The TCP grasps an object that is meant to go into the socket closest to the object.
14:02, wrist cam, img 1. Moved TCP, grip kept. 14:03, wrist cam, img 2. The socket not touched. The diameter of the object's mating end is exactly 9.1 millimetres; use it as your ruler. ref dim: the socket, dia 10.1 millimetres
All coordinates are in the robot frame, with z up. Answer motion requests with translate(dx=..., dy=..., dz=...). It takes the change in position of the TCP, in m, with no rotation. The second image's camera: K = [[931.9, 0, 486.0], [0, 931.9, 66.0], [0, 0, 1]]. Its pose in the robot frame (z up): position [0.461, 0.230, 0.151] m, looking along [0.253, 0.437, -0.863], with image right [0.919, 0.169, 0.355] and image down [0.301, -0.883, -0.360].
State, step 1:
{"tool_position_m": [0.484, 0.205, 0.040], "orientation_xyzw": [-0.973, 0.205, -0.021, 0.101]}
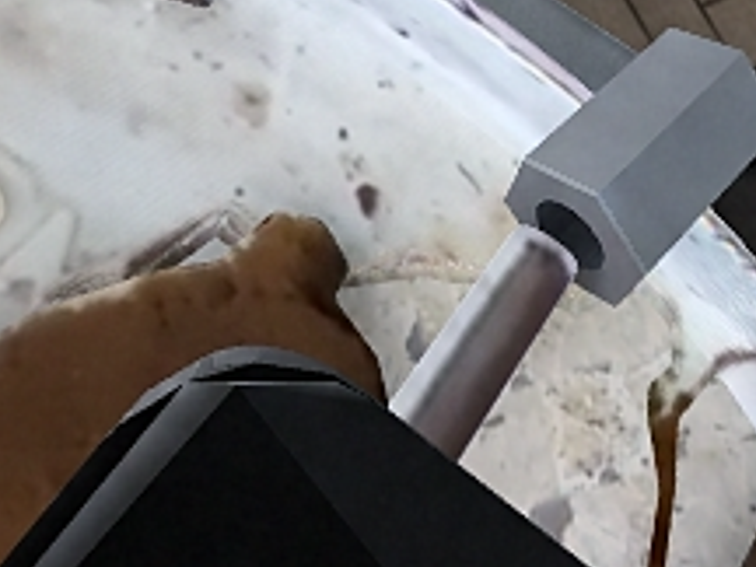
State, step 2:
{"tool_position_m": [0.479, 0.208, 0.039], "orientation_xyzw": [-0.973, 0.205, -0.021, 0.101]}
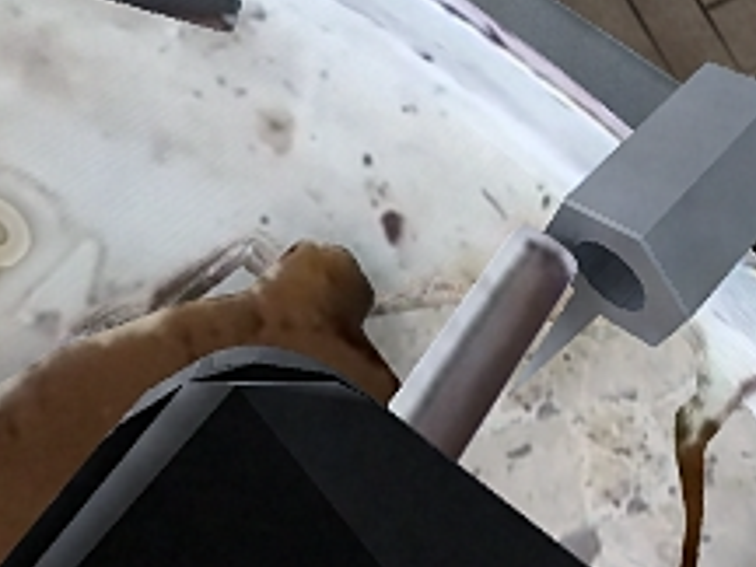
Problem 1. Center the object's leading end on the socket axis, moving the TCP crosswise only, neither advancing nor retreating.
translate(dx=0.005, dy=-0.004, dz=0.004)
